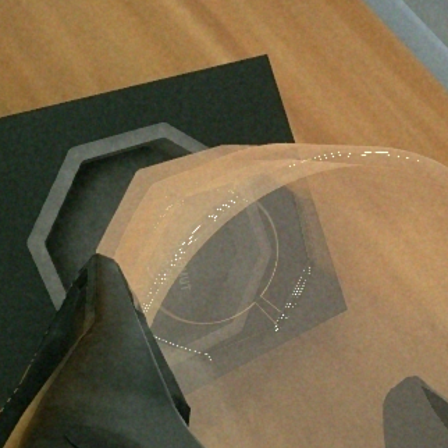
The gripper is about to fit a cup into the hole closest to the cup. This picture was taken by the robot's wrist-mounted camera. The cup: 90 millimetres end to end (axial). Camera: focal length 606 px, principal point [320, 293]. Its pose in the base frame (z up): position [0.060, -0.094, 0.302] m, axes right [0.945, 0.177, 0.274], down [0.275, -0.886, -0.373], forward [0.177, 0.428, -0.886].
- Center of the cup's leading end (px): [210, 255]
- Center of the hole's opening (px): [163, 247]
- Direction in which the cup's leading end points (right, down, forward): [-0.44, -0.31, 0.84]
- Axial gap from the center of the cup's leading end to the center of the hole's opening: 22.0 mm
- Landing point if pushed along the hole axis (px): [184, 255]
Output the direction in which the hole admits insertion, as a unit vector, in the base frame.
[-0.39, 0.31, -0.87]
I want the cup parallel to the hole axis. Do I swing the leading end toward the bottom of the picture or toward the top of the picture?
Down
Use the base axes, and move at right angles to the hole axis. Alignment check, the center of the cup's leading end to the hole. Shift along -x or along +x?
-x
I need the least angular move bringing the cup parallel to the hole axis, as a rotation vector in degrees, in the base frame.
[-15, -1, 6]
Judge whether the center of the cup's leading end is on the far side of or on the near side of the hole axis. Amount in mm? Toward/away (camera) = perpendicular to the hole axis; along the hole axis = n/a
Far side, 7.3 mm
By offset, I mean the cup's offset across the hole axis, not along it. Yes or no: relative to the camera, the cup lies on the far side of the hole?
Yes
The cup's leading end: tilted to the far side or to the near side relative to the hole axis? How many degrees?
Far side, 6.4°
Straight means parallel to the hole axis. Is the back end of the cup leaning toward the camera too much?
Yes
